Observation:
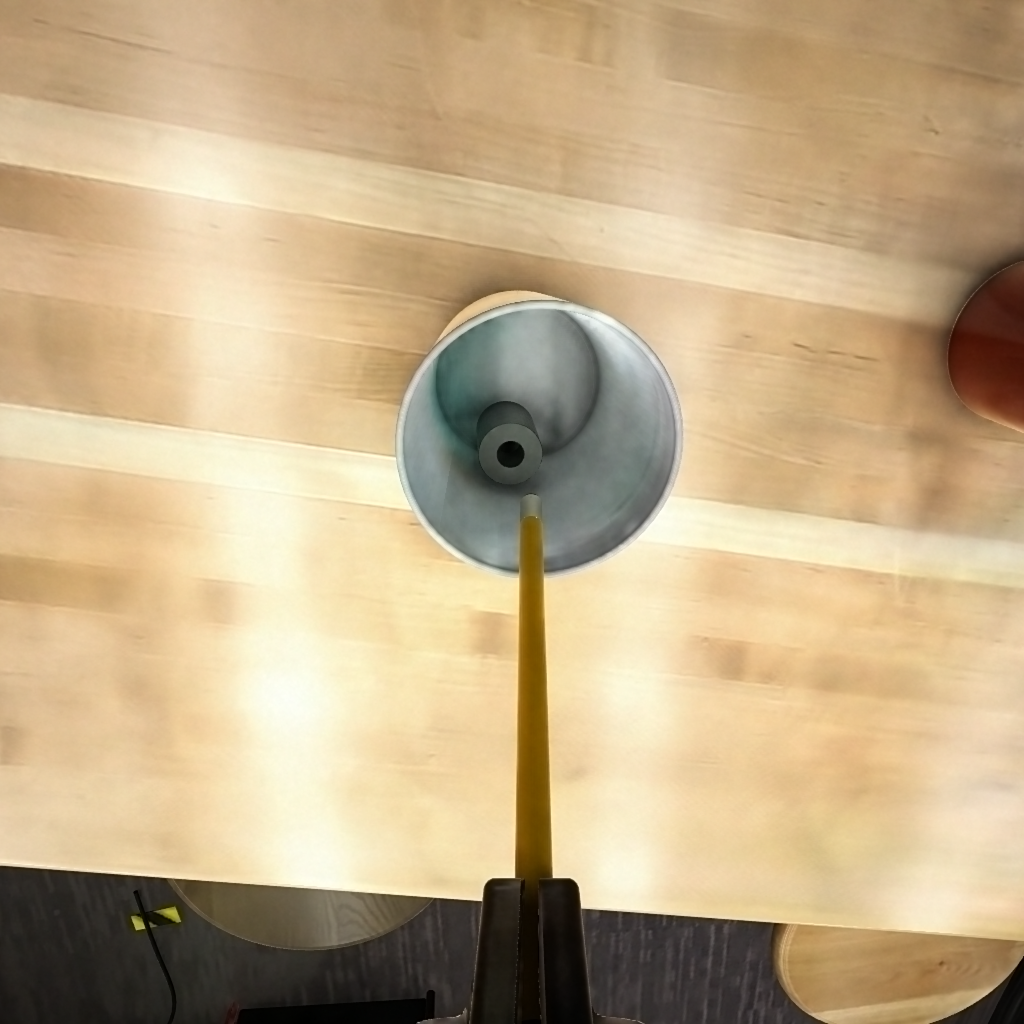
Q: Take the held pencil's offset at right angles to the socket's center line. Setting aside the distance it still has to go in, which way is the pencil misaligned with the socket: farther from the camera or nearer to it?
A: Nearer
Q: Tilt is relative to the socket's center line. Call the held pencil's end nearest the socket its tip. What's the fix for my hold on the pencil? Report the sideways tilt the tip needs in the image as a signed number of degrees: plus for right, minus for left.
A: -7°
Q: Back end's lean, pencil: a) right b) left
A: b
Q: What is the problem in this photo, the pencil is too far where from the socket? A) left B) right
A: B
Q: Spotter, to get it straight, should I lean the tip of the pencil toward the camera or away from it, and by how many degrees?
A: Away from the camera, 11°
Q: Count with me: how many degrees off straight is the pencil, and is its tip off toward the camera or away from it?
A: 11 degrees, toward the camera.
